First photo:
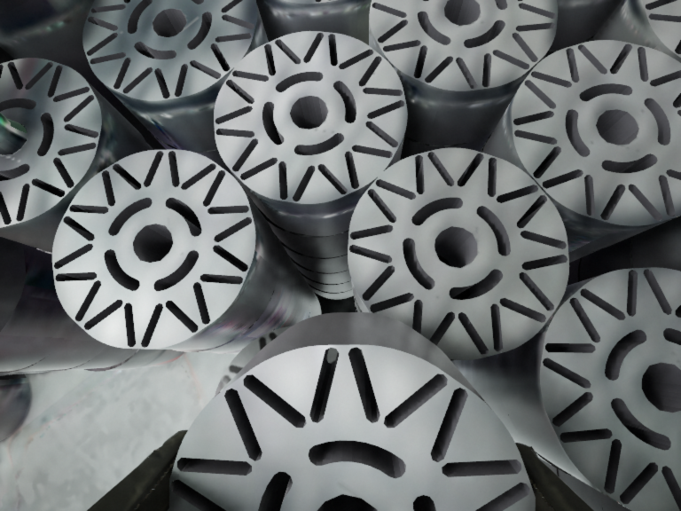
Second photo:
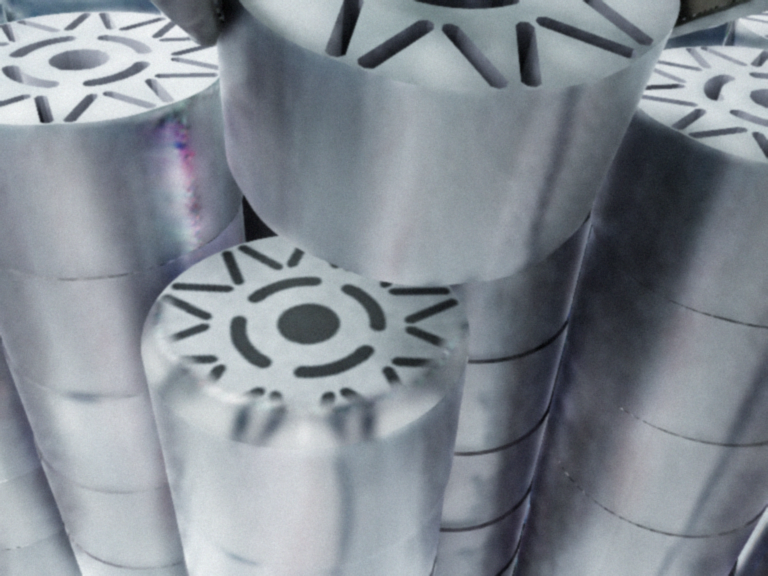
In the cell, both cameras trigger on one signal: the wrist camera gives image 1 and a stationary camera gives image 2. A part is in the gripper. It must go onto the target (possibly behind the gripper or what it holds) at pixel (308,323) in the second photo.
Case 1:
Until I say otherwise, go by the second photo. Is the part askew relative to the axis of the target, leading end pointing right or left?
left
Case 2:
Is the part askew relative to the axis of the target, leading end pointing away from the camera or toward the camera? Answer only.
away
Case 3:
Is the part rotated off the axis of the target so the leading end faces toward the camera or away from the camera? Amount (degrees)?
14.0° away
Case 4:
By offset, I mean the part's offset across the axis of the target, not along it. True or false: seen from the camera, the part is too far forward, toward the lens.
False
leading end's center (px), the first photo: (350, 434)
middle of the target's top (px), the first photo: (299, 416)
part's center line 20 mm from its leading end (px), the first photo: (349, 472)
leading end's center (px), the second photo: (414, 141)
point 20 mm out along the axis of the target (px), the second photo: (306, 252)
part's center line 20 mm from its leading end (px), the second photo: (428, 56)
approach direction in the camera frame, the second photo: [-0.04, 0.79, 0.61]
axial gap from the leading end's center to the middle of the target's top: 43.6 mm
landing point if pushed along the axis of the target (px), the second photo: (402, 307)
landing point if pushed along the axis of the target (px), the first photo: (354, 412)
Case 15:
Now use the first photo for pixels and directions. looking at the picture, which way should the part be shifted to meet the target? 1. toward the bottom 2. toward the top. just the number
1
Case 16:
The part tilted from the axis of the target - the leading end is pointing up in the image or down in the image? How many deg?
14.4° up
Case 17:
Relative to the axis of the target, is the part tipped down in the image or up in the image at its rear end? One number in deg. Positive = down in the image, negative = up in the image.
+14.4
